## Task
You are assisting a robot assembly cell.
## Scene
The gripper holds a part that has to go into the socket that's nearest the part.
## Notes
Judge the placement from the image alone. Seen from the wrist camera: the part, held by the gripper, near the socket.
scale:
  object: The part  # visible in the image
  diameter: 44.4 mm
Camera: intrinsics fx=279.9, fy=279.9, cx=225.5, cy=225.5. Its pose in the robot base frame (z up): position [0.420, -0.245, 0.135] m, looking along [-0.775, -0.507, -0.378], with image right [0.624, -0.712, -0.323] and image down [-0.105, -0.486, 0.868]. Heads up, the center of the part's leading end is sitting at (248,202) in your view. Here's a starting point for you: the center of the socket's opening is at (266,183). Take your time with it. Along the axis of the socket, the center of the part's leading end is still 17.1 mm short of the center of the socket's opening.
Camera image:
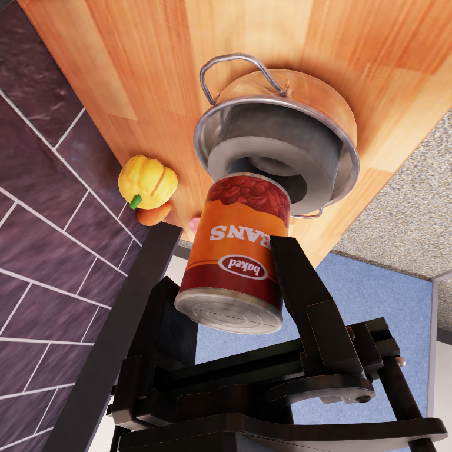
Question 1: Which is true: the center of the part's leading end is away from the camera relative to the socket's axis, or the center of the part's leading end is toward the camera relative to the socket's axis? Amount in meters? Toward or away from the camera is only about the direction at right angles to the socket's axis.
0.0034 m toward
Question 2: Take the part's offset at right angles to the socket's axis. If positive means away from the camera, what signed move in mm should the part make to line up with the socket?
+3.4 mm
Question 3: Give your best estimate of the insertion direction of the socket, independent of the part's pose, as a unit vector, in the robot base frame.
[0.00, 0.00, -1.00]
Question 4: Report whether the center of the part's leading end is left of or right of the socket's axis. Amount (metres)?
0.0058 m left
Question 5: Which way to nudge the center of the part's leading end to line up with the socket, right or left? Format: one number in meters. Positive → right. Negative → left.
0.0058
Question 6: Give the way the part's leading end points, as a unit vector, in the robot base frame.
[-0.24, -0.03, -0.97]
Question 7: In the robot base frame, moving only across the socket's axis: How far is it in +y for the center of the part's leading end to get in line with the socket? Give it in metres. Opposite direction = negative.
-0.0067
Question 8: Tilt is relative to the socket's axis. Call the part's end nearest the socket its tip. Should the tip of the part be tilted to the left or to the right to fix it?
The tip should be tilted to the right.
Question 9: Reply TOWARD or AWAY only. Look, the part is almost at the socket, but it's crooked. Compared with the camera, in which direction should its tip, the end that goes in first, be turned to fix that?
TOWARD
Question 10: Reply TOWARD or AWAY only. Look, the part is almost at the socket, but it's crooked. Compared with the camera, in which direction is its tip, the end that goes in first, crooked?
AWAY
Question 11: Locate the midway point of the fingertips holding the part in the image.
(231,282)
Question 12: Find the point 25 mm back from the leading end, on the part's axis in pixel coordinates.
(241,242)
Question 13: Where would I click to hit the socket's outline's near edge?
(275,159)
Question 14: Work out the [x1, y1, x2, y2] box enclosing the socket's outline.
[228, 156, 307, 205]
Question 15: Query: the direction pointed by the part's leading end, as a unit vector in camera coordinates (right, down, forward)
[0.19, -0.80, 0.56]
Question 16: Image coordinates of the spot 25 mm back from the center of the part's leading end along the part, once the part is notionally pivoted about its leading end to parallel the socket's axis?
(233,244)
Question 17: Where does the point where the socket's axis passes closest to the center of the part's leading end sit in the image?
(257,209)
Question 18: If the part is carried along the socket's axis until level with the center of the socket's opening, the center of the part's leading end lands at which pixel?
(257,176)
